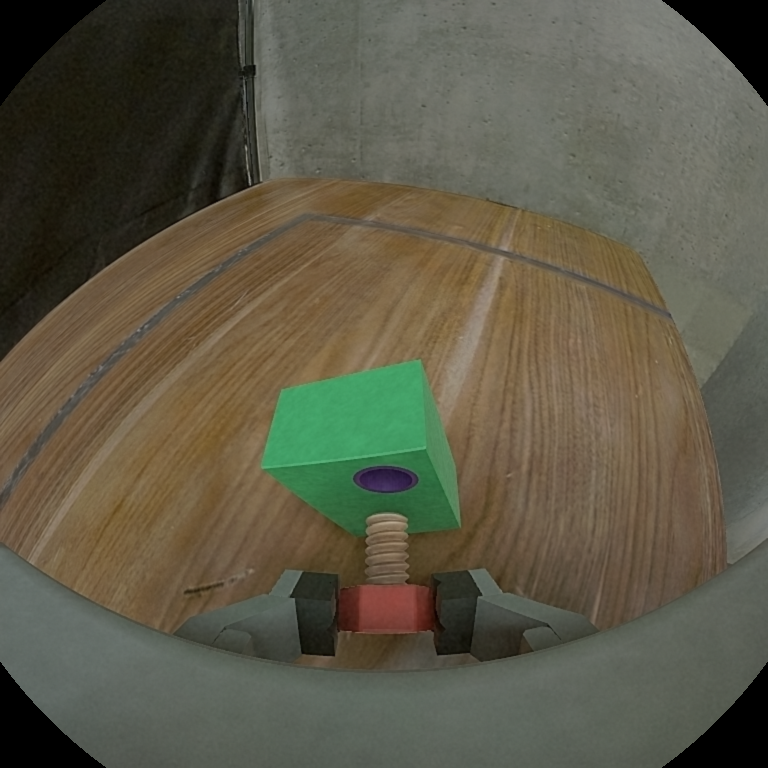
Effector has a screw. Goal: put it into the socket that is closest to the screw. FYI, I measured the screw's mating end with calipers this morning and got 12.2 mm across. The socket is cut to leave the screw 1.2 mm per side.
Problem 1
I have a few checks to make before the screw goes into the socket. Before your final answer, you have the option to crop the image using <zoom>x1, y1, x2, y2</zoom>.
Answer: <zoom>240, 430, 510, 700</zoom>
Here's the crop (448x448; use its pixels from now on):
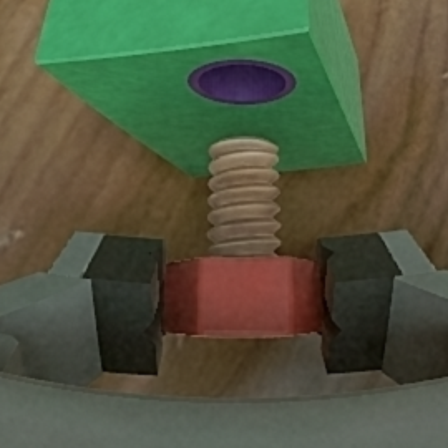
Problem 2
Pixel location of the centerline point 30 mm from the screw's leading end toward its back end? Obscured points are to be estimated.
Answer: [244, 314]
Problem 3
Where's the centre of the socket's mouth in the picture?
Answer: [241, 84]
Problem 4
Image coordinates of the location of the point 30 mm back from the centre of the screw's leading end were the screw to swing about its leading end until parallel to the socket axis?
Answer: [239, 314]
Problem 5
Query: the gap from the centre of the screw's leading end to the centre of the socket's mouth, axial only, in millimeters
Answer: 7.4 mm
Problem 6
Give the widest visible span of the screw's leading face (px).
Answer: 69 px
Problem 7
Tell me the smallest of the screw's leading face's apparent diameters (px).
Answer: 21 px
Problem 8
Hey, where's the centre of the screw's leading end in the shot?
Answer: [243, 145]
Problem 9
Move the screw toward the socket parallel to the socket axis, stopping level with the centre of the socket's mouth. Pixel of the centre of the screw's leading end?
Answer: [244, 106]
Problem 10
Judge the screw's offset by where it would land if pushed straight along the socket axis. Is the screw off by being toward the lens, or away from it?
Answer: Away from the lens, 10.0 mm.
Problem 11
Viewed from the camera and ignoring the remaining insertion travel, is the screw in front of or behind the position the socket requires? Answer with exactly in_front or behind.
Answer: behind
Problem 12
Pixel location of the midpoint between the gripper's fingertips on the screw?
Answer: [241, 271]
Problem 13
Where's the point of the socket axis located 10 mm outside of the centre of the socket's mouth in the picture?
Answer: [240, 140]
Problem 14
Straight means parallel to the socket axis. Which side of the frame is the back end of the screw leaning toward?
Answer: Right
